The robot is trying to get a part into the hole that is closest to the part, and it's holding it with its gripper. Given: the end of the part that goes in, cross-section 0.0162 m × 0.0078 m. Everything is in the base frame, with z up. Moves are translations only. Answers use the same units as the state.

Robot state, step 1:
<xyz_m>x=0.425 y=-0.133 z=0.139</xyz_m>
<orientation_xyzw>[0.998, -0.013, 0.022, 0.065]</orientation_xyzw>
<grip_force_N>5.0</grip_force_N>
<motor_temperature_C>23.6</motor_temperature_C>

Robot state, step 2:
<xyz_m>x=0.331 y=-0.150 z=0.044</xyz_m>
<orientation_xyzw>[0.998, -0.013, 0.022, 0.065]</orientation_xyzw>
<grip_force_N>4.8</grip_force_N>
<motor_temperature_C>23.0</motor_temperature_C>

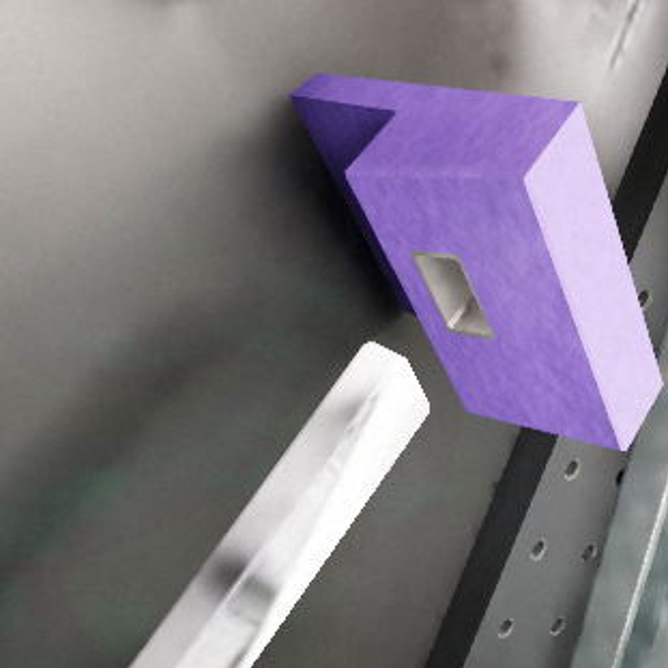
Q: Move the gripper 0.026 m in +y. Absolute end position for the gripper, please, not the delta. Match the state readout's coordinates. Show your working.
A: Now at x=0.331 y=-0.150 z=0.044
Move by x=0.000 y=0.026 z=0.000
x: 0.331 + 0.000 = 0.331
y: -0.150 + 0.026 = -0.124
z: 0.044 + 0.000 = 0.044
Final answer: x=0.331 y=-0.124 z=0.044
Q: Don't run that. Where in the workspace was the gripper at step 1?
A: x=0.425 y=-0.133 z=0.139
